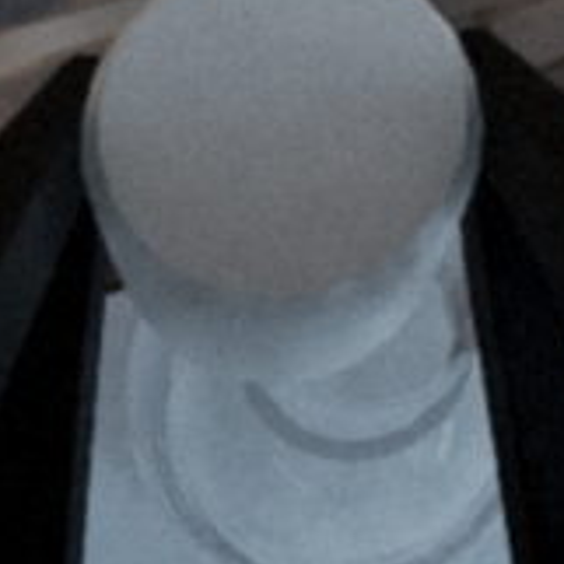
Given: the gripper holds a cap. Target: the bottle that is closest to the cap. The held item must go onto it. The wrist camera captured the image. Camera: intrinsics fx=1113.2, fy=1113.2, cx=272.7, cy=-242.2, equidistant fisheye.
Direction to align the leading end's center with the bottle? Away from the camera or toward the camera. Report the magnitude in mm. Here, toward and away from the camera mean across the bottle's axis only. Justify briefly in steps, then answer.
Leading end at (279, 218), bottle at (366, 297)
Gap along the axis ≈ 29.1 mm
Pushed straight on, it lands at (281, 286)
Its miss has a component of 3.0 px away from the camera
Scale that way ≈ 7.06 px/mm
Offset = 3.0 / 7.06 = 0.4 mm
Final answer: toward, 0.4 mm
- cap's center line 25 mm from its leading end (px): (281, 132)
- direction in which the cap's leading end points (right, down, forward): [0.00, 0.67, 0.74]
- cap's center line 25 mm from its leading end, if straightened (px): (276, 130)
